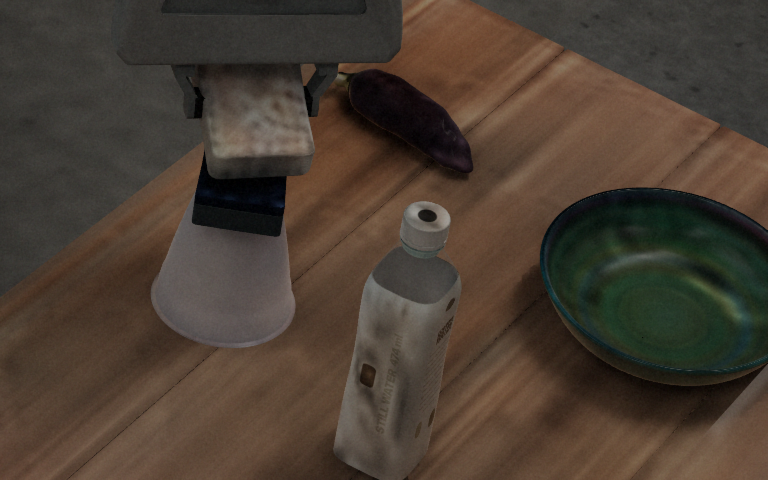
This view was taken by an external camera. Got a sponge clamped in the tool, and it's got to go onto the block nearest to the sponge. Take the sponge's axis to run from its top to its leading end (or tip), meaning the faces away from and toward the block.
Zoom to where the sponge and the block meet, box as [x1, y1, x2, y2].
[90, 0, 390, 300]
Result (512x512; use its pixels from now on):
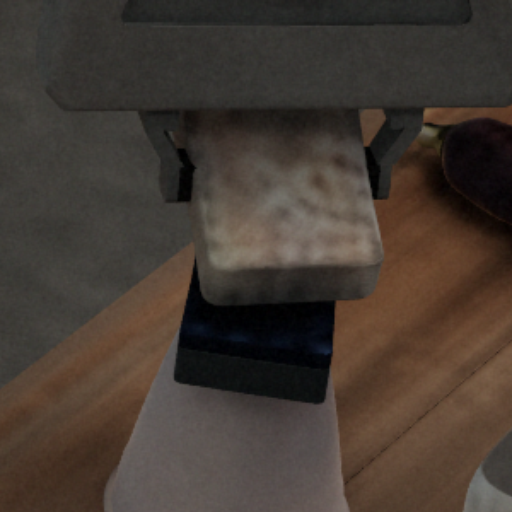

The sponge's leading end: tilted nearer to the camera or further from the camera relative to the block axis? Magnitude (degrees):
14° further

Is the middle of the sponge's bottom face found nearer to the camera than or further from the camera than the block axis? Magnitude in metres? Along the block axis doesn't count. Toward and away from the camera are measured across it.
0.0180 m further

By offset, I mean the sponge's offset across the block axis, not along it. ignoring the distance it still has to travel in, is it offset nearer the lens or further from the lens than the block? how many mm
further from the lens, 18.0 mm

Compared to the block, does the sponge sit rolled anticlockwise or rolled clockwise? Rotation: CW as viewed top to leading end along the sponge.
anticlockwise

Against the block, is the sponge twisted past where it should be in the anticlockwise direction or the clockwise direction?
anticlockwise

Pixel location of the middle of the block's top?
x=267, y=249

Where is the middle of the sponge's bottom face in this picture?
x=271, y=193

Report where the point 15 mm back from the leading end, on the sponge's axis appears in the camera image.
x=276, y=170

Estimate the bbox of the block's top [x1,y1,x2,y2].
[179, 149, 351, 354]

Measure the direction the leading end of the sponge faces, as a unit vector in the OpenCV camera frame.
[-0.17, 0.59, 0.79]

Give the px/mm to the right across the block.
2.4

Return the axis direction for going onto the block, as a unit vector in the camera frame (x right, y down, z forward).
[-0.15, 0.76, 0.63]

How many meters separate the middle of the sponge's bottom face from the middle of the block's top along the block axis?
0.0159 m

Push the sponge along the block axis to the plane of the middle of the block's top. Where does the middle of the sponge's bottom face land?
x=267, y=223
